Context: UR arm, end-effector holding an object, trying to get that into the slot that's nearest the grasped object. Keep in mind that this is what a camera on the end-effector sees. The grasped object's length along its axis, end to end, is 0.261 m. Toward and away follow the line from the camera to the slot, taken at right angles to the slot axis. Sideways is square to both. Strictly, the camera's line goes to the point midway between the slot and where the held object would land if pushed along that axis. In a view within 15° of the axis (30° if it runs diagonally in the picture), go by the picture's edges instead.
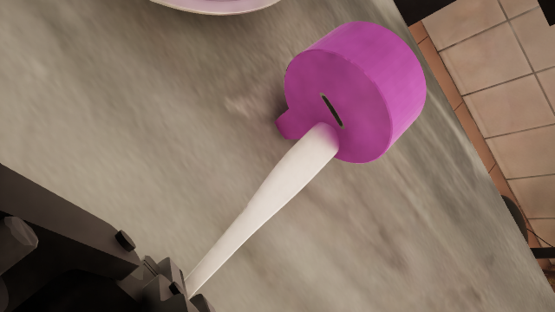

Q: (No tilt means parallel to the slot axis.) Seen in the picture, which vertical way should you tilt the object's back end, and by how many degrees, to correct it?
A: Up, 4°
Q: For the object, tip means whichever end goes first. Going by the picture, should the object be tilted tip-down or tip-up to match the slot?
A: tip-down
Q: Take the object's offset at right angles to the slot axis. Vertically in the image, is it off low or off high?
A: Low
